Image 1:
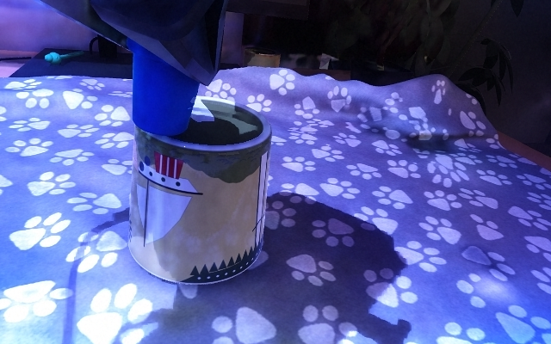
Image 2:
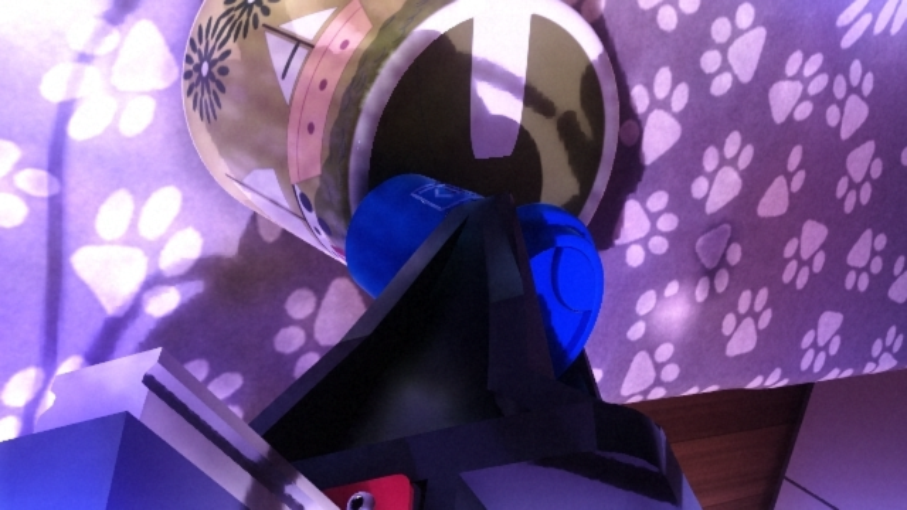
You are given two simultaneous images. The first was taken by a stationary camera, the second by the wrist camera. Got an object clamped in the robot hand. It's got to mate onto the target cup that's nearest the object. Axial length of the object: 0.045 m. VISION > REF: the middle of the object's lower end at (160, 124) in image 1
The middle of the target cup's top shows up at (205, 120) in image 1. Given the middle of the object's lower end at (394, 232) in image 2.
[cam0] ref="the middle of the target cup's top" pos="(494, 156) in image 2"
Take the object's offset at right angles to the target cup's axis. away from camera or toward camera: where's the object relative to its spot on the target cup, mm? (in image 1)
toward camera, 19.8 mm
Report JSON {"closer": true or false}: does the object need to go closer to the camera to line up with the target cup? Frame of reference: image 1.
{"closer": false}
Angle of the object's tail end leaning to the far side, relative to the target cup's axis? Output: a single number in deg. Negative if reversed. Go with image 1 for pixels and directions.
-2
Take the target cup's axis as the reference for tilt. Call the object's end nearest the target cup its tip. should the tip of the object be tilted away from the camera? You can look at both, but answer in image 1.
no
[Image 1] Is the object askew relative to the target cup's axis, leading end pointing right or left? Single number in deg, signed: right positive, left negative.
-8
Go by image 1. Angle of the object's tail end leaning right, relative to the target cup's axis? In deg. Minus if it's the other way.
8
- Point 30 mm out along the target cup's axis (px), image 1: (208, 68)
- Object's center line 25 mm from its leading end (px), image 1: (167, 77)
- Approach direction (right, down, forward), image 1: [-0.13, 0.87, 0.47]
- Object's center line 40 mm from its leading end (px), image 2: (525, 308)
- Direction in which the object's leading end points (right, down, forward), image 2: [-0.64, -0.36, 0.68]
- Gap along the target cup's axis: 4.5 mm
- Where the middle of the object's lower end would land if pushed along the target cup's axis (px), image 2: (384, 226)
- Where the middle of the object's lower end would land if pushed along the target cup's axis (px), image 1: (160, 132)
